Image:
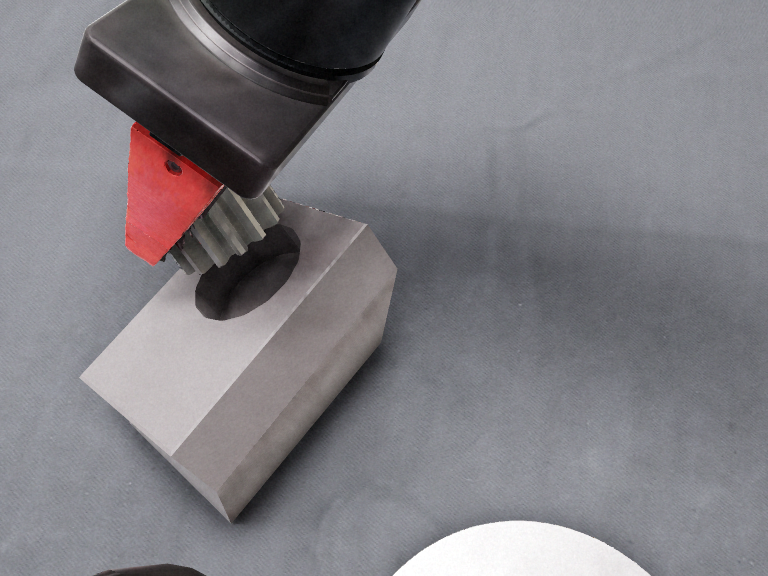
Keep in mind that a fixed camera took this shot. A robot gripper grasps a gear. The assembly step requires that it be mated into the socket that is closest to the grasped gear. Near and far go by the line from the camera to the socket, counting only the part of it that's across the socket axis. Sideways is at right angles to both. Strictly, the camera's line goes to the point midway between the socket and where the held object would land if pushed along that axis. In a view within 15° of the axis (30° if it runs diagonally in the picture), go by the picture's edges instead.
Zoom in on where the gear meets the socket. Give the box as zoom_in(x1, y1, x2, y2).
zoom_in(110, 130, 340, 360)
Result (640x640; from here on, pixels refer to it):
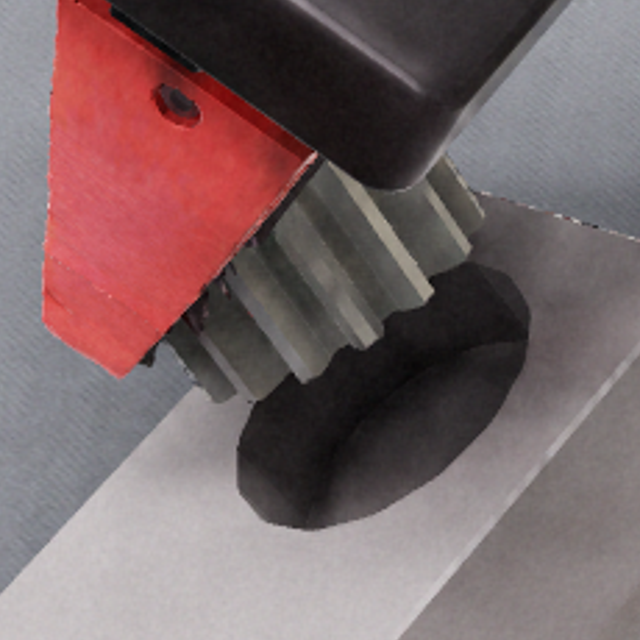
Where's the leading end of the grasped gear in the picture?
(342, 297)
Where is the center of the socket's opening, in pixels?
(380, 390)
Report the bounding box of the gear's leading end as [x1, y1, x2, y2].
[199, 197, 484, 406]
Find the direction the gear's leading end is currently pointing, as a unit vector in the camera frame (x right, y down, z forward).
[0.47, 0.75, 0.46]
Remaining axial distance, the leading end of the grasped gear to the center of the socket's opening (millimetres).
7.1 mm
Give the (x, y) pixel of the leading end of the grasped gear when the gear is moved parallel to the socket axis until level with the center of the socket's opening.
(373, 334)
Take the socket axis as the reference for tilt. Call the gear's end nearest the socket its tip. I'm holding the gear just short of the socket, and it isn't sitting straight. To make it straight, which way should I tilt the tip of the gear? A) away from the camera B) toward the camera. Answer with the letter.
A
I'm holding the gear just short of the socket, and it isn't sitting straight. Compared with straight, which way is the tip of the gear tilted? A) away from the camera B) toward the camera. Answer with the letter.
B
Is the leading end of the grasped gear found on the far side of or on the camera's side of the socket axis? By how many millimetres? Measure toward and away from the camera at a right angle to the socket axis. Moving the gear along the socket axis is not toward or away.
far side, 11.0 mm
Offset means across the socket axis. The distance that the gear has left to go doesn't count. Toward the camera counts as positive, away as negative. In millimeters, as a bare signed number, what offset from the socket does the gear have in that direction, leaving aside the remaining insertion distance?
-11.0
